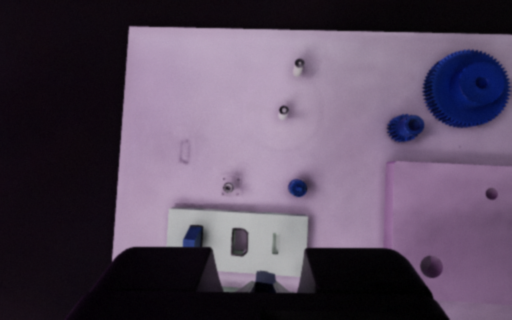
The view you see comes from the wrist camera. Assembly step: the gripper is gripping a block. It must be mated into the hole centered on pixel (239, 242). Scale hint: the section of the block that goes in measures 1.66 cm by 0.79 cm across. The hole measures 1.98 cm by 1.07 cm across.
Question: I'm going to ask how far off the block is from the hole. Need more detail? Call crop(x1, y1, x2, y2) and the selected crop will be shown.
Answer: crop(190, 210, 300, 320)
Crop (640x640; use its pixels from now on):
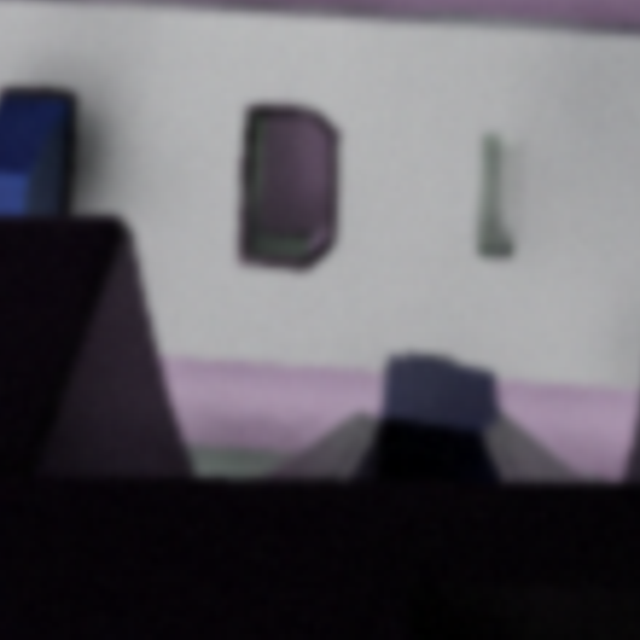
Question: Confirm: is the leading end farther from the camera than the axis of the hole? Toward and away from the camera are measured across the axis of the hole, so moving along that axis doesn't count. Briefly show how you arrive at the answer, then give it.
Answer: Leading end at (430, 430), hole at (289, 187)
Gap along the axis ≈ 33.9 mm
Pushed straight in, it lands at (433, 316)
Its miss has a component of 97.9 px farther from the camera
Scale that way ≈ 7.18 px/mm
Offset = 97.9 / 7.18 = 13.6 mm
Answer: Yes
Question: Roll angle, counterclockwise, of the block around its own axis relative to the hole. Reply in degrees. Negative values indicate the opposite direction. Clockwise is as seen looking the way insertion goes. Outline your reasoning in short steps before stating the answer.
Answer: Across its leading end, its midline runs from (396, 424) to (464, 435)
Matched to the hole, that would run from (395, 427) to (464, 432)
So it's rolled about 5° clockwise
Answer: -5
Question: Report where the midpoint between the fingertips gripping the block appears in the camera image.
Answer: (425, 448)
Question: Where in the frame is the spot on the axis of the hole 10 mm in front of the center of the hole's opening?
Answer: (281, 209)
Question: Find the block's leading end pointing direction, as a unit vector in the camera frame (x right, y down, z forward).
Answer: [0.04, 0.11, 0.99]
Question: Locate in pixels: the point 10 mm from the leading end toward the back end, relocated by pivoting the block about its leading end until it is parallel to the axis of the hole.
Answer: (428, 473)
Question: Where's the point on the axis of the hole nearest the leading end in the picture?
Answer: (256, 273)
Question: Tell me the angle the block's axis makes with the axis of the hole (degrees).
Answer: 4
